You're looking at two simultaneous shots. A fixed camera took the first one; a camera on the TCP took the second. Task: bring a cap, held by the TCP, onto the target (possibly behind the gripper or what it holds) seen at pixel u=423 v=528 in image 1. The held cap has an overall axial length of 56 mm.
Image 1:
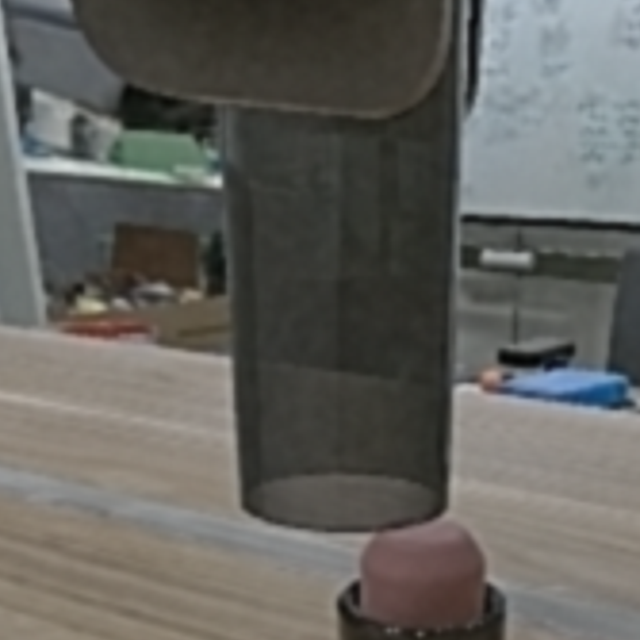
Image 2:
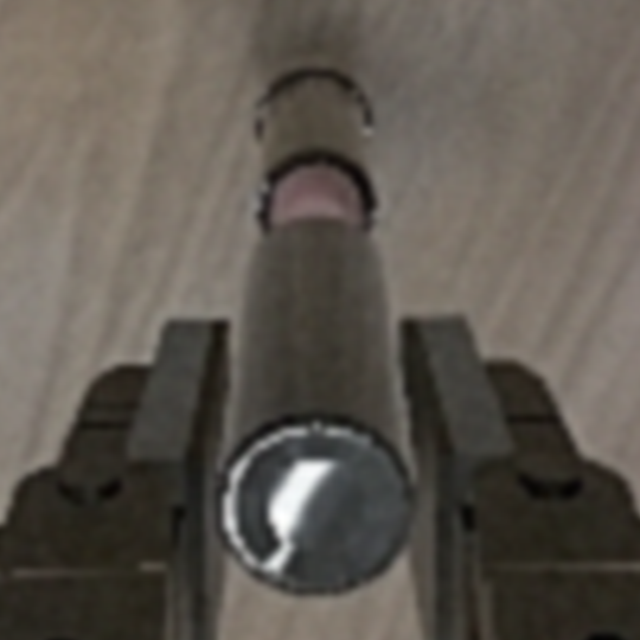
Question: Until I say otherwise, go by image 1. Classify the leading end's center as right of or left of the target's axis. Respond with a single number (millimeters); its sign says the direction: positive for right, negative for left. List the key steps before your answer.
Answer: Leading end at [345, 500], target at [423, 528]
Gap along the axis ≈ 2.2 mm
Pushed straight on, it lands at [346, 523]
Its miss has a component of 77.2 px left
Scale that way ≈ 11.08 px/mm
Offset = 77.2 / 11.08 = 7.0 mm
Answer: -7.0

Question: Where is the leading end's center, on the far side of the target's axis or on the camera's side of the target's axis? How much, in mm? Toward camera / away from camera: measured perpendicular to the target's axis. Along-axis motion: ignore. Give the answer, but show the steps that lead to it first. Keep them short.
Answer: Image 1: leading end at [345, 500], target at [423, 528]
Image 2: leading end at [317, 284], target at [317, 225]
Let g be the gap along the axis, d the offset away from image 1's camera, and s the offset to the right in image 1
s ≈ -7.0 mm
In image 1 it looks 2.4 mm out along the axis: 0.95 g + 0.32 d + 0.01 s = 2.4
In image 2 it looks -0.2 mm across the axis (right is positive): -0.99 d - 0.14 s = -0.2
Solving: g = 2.2 mm, d = 1.2 mm
Answer: far side, 1.2 mm

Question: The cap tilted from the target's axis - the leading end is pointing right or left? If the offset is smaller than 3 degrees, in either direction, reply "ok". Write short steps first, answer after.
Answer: Leading end at [345, 500]
20 mm back along its center line: [343, 259]
If it were straight, that would be at [340, 259]
The difference has a component of 3.4 px right
At about 12.6 px/mm, that's 3.4 / 12.6 = 0.3 mm
Its tail end leans asin(0.3 / 20) = 1° that way, so its leading end points left
Answer: ok
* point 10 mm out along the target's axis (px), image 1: [425, 417]
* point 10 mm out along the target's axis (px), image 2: [317, 253]
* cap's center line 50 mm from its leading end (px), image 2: [316, 476]
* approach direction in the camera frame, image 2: [0.00, -0.25, 0.97]
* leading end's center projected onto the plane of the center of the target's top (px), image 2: [316, 278]

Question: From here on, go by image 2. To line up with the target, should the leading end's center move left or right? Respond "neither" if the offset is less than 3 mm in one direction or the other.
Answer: neither
